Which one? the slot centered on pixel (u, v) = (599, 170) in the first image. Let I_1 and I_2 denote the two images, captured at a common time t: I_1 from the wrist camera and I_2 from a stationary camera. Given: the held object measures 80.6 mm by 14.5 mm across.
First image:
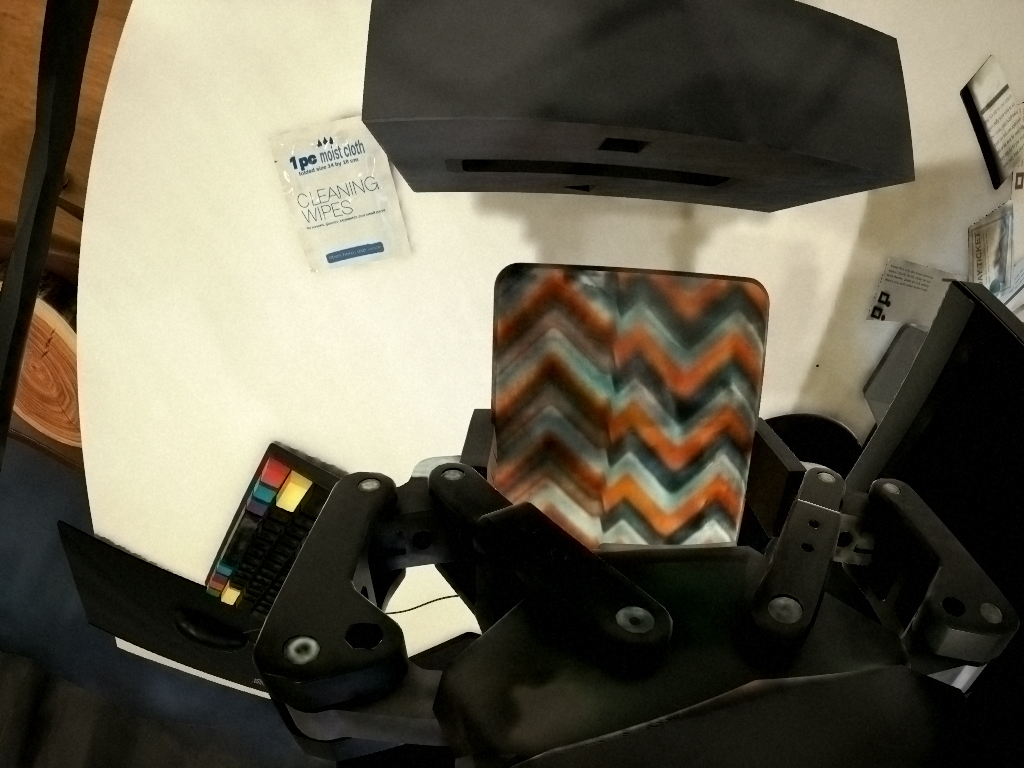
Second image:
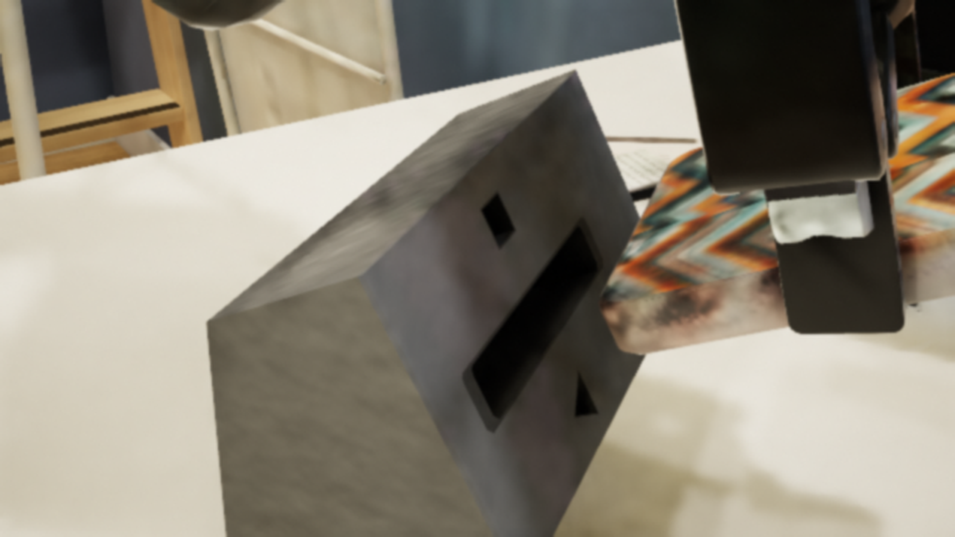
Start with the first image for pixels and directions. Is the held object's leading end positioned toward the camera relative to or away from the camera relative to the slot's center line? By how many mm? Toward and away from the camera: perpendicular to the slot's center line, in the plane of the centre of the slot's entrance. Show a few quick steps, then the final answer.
The first image: leading end at (636, 268), slot at (599, 170)
The second image: leading end at (645, 247), slot at (542, 312)
Let g be the gap along the axis, d the offset away from the first image's camera, and s the offset to the right in the first image
s ≈ 10.9 mm
In the first image it looks 28.1 mm out along the axis: 0.97 g + 0.24 d - 0.01 s = 28.1
In the second image it looks -9.6 mm across the axis (down is positive): 0.8 d - 0.6 s = -9.6
Solving: g = 30.0 mm, d = -3.8 mm
So: Toward, 3.8 mm
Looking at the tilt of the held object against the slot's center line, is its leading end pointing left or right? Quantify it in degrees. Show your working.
Leading end at (636, 268)
50 mm back along its center line: (625, 437)
If it were straight, that would be at (629, 437)
The difference has a component of 3.7 px left
At about 3.3 px/mm, that's 3.7 / 3.3 = 1.1 mm
Its back end leans asin(1.1 / 50) = 1° that way, so its leading end points right
So: Right, 1°
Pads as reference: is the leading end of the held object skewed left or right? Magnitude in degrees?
0°
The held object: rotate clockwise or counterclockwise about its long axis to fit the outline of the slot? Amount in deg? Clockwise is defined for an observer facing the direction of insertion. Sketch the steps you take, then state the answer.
Across its leading end, its midline runs from (505, 262) to (754, 278)
Matched to the slot, that would run from (505, 262) to (750, 278)
So it's rolled about 5° counterclockwise
So: Clockwise, 5°
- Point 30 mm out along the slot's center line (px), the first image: (599, 268)
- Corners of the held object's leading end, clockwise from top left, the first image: (504, 261), (764, 278), (745, 278), (506, 263)
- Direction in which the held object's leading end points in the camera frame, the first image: [0.03, -0.98, -0.19]
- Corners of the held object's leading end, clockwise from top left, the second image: (668, 158), (687, 202), (617, 356), (591, 305)
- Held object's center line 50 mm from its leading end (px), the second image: (841, 199)
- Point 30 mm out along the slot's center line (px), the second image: (645, 287)
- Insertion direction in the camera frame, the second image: [-0.82, 0.23, 0.52]
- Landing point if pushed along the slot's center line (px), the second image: (544, 275)
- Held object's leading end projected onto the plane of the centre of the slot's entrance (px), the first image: (636, 167)
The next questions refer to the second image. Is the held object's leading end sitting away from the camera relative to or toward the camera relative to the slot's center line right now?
Away
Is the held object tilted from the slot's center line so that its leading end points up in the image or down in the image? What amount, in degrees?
Up, 1°
